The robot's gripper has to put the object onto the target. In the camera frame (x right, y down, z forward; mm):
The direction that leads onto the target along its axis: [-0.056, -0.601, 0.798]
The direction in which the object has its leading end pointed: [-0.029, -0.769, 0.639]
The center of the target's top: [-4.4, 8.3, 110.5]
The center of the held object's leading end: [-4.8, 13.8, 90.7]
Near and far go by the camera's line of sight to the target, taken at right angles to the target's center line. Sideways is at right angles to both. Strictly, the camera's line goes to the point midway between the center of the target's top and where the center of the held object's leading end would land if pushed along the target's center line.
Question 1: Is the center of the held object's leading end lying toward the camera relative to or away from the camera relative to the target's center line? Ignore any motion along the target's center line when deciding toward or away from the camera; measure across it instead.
Toward
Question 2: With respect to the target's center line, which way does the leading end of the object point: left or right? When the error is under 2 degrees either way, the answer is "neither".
neither
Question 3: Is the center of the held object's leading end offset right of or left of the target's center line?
Left
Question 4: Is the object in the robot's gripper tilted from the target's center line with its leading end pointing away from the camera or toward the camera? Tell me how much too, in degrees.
13 degrees toward
